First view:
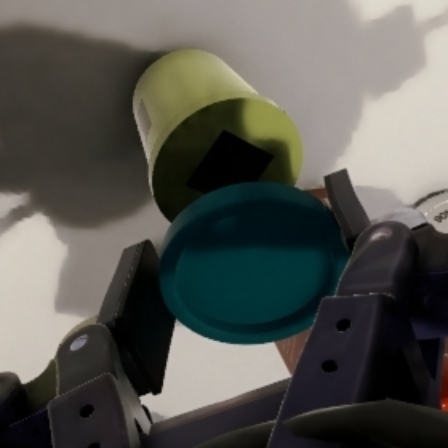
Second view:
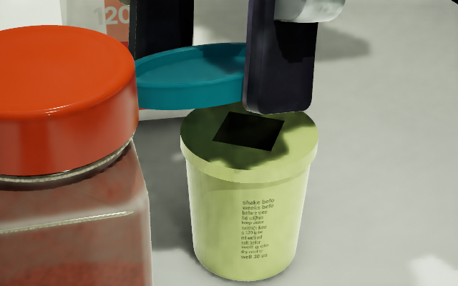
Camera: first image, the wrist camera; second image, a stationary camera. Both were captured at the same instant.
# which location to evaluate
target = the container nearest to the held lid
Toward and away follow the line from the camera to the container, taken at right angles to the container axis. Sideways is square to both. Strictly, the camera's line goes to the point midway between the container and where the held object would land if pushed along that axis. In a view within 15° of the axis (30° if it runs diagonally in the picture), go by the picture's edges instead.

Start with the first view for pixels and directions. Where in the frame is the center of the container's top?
(230, 170)
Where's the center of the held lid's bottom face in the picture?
(253, 258)
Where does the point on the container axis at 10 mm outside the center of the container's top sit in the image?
(242, 188)
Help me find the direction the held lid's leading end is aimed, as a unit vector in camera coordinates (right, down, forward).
[-0.10, -0.45, 0.89]
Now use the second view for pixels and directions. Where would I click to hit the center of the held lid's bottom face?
(203, 84)
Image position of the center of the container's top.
(249, 130)
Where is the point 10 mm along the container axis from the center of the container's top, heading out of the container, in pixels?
(250, 104)
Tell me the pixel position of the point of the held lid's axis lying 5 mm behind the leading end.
(200, 68)
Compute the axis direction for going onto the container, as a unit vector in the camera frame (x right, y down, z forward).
[-0.02, 0.84, 0.55]
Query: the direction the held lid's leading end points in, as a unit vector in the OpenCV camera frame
[0.12, 0.94, 0.33]
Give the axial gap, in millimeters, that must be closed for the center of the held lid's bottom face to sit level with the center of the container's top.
19.9 mm
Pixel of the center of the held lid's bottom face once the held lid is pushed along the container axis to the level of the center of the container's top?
(203, 138)
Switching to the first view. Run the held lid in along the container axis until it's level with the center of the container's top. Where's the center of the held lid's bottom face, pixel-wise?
(230, 216)
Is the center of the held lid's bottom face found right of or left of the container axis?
left
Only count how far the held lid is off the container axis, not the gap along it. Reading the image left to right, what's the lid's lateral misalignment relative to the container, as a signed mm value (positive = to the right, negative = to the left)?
-6.9 mm
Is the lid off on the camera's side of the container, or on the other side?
the other side
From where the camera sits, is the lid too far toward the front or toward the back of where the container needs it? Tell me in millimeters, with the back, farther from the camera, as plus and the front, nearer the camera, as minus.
+14.5 mm
